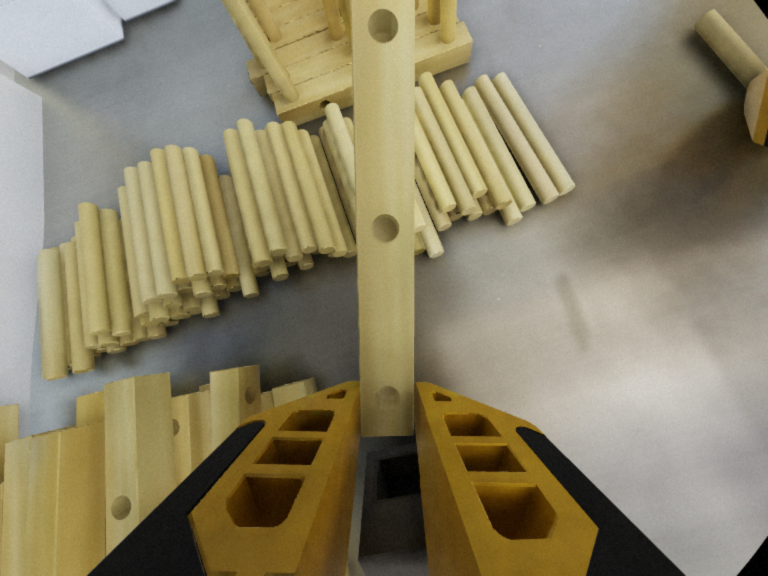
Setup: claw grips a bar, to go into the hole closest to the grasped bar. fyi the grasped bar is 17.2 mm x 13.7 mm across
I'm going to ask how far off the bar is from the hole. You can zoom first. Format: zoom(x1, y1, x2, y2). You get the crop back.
zoom(210, 226, 560, 576)
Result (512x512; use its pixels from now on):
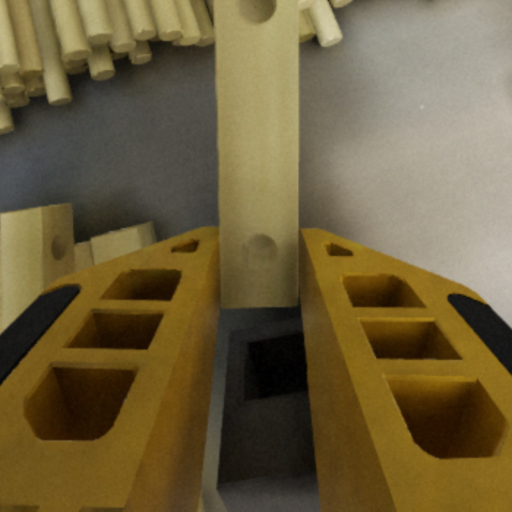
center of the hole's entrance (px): (279, 363)

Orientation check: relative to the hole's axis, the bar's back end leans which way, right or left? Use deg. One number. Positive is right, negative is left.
17.3
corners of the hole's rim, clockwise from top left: (245, 343), (312, 330), (320, 387), (243, 401)

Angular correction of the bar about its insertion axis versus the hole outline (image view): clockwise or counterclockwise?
clockwise

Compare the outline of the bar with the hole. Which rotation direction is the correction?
Clockwise

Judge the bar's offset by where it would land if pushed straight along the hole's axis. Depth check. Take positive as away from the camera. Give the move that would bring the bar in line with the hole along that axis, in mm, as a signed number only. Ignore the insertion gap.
-2
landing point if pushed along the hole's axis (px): (281, 353)
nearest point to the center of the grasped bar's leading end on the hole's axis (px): (256, 298)
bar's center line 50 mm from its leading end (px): (256, 81)

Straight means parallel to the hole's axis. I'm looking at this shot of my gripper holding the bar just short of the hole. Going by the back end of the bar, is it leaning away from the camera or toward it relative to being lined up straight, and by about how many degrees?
Away from the camera, 7.4°

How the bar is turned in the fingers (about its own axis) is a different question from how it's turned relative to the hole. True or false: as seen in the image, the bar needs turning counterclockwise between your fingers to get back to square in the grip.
False
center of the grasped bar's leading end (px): (258, 289)
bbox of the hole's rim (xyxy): [243, 330, 320, 401]
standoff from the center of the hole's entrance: 22 mm
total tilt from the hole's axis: 18.7 degrees
